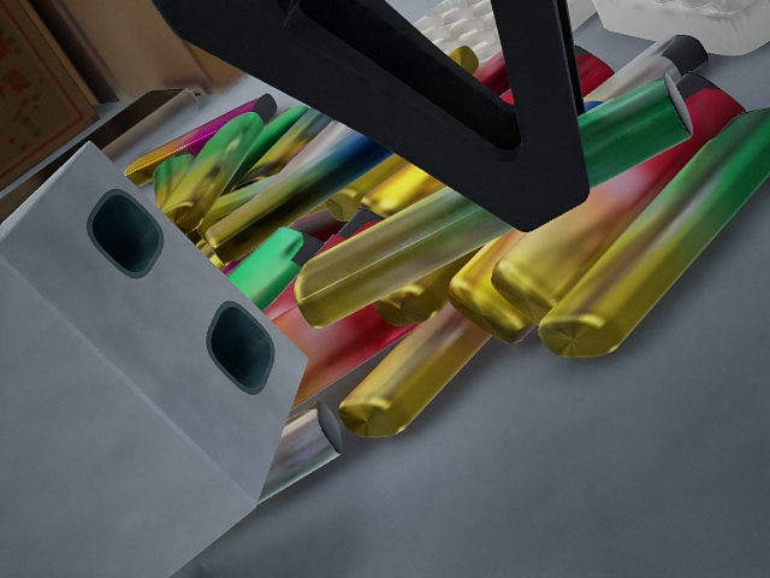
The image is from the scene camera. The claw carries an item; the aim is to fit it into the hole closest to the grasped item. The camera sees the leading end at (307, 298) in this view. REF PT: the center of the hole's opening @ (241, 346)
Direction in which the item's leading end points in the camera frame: [-0.85, 0.44, 0.27]
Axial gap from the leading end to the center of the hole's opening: 0.0147 m
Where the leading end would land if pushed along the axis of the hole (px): (255, 342)
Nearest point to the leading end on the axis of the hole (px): (294, 301)
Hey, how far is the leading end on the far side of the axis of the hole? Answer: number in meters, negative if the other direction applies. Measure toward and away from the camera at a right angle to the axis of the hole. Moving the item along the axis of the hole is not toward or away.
0.0061
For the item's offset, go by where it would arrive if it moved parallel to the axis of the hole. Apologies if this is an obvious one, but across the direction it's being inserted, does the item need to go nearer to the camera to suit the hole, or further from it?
nearer
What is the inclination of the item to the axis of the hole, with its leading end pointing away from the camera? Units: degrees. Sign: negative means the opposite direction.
-4
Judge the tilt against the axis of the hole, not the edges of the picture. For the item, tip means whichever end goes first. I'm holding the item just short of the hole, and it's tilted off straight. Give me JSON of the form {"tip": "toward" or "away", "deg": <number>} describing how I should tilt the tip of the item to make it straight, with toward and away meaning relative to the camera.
{"tip": "away", "deg": 4}
